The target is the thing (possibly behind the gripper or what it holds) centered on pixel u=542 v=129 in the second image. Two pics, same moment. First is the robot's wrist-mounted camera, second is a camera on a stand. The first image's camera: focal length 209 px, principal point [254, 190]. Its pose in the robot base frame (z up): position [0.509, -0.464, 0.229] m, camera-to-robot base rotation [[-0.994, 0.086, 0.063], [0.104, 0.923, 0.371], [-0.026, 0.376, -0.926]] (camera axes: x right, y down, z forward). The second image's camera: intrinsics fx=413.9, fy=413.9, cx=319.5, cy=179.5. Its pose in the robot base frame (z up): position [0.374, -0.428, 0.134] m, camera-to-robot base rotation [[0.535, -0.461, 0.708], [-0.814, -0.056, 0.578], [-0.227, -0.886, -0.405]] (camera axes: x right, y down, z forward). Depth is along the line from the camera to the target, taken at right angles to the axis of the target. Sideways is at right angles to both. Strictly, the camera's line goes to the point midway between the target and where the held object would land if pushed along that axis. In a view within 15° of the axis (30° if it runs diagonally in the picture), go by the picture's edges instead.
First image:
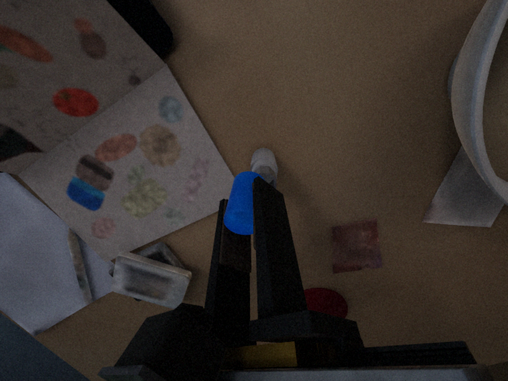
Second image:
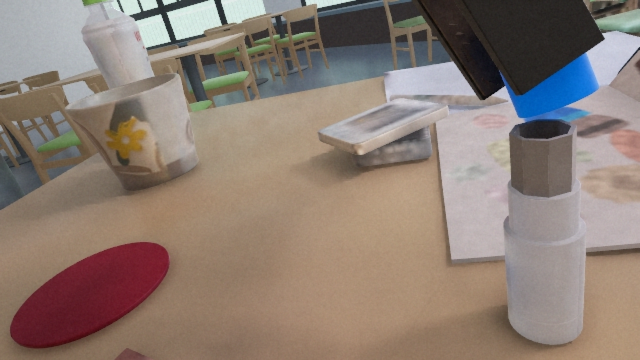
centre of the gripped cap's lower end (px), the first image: [249, 184]
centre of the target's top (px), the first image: [264, 184]
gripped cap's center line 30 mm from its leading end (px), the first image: [244, 215]
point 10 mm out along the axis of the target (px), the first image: [265, 189]
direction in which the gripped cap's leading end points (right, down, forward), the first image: [0.10, -0.67, 0.74]
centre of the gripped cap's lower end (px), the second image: [557, 102]
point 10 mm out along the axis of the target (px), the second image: [541, 98]
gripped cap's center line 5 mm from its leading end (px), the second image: [551, 88]
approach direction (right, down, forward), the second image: [0.23, 0.89, 0.41]
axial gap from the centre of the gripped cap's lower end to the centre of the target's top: 4.8 mm
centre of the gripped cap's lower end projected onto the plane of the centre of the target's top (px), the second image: [557, 116]
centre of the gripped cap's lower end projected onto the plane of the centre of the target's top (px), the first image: [250, 181]
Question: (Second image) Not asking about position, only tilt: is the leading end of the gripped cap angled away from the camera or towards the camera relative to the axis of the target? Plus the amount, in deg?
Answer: towards, 9 degrees
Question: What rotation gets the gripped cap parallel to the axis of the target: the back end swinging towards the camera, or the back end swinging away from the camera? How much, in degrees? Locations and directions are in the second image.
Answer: towards, 9 degrees
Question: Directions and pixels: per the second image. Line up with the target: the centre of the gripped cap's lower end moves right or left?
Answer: left
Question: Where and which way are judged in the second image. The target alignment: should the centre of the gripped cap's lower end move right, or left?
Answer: left
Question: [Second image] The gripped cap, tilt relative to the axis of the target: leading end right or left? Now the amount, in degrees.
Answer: right, 19 degrees
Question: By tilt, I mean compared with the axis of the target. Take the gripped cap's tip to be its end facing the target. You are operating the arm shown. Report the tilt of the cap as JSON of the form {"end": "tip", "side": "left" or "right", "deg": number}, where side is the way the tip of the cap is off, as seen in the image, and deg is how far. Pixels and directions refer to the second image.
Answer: {"end": "tip", "side": "right", "deg": 19}
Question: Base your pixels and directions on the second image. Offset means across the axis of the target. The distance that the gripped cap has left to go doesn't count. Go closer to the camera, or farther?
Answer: Closer.
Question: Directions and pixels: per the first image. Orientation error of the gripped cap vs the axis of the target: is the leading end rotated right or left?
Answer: right
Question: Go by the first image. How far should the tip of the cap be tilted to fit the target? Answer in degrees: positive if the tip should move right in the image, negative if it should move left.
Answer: -4°
